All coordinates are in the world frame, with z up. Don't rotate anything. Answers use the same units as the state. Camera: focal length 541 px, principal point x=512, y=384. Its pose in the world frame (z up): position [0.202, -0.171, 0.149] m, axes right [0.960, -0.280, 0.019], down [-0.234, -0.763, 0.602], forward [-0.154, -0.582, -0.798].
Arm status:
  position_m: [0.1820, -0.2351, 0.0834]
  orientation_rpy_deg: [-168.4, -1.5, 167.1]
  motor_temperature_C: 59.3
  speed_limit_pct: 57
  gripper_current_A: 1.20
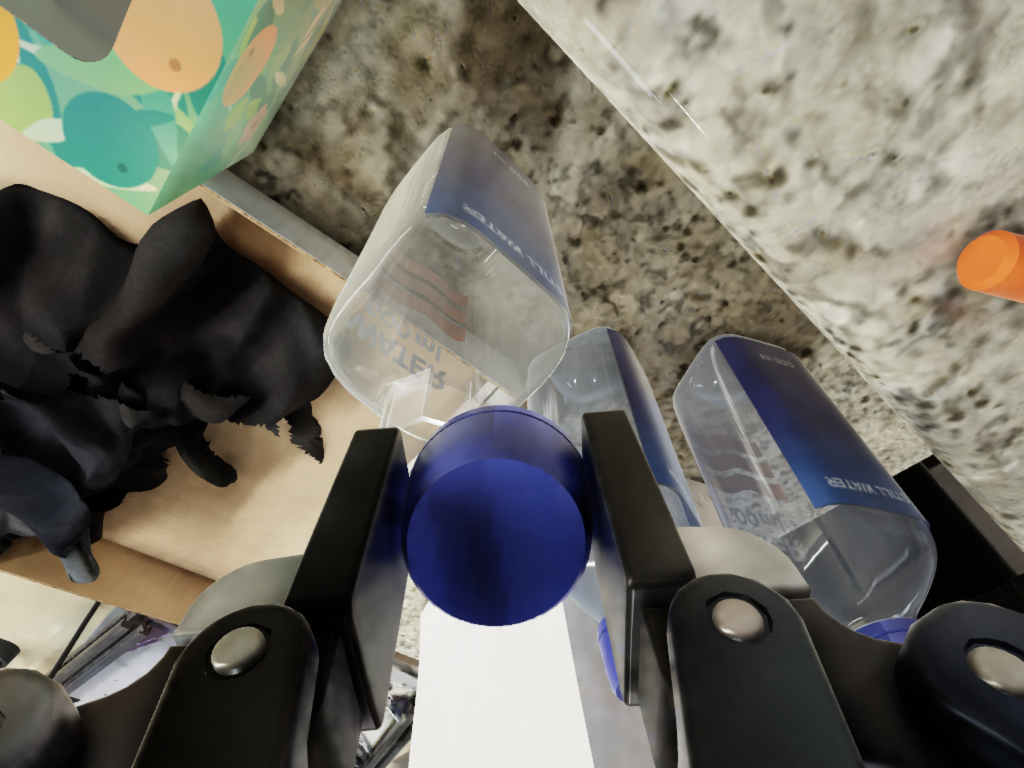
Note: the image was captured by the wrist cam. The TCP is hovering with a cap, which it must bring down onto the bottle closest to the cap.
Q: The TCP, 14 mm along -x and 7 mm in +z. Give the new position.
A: [0.1680, -0.2351, 0.0904]
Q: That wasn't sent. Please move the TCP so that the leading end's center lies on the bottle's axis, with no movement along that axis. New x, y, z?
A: [0.1638, -0.2421, 0.0834]
